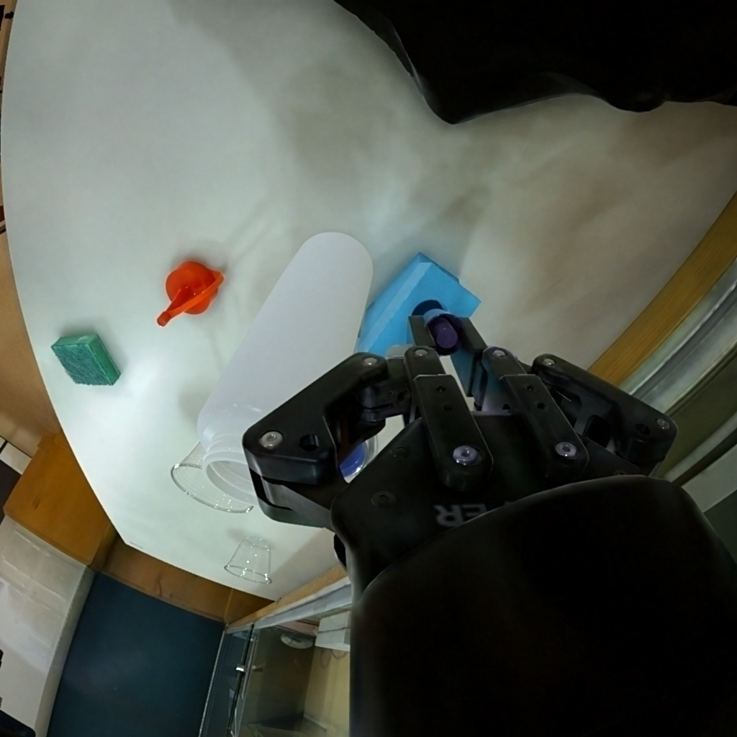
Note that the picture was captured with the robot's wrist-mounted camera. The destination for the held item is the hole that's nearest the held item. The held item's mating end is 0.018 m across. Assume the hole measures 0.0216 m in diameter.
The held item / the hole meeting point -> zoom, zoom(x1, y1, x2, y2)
zoom(360, 260, 460, 360)
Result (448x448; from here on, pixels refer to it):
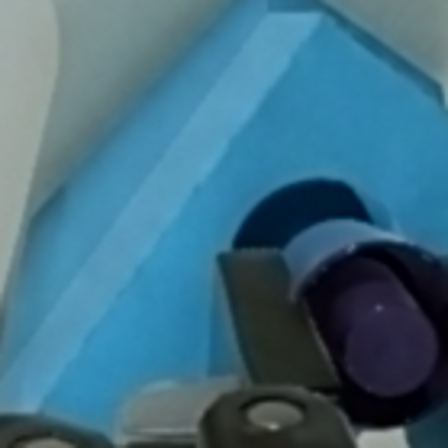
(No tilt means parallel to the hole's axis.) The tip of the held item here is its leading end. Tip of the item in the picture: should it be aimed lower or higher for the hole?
lower
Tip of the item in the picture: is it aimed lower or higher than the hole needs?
higher
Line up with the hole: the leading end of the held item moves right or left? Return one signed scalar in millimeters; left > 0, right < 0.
-0.1
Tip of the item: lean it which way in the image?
Left
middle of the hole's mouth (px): [319, 271]
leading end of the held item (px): [340, 289]
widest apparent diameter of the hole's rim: 186 px
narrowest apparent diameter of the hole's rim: 180 px
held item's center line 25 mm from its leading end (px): [385, 342]
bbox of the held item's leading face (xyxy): [269, 218, 409, 358]
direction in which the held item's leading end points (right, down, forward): [0.01, -0.32, 0.95]
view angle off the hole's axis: 14.3°
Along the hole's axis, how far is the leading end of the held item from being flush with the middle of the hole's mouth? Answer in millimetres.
Hard to tell from nearly end-on: roughly 8 to 29 mm. A side view would help.
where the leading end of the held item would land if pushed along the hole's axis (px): [318, 272]
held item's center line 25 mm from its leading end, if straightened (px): [395, 332]
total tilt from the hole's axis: 3.0°
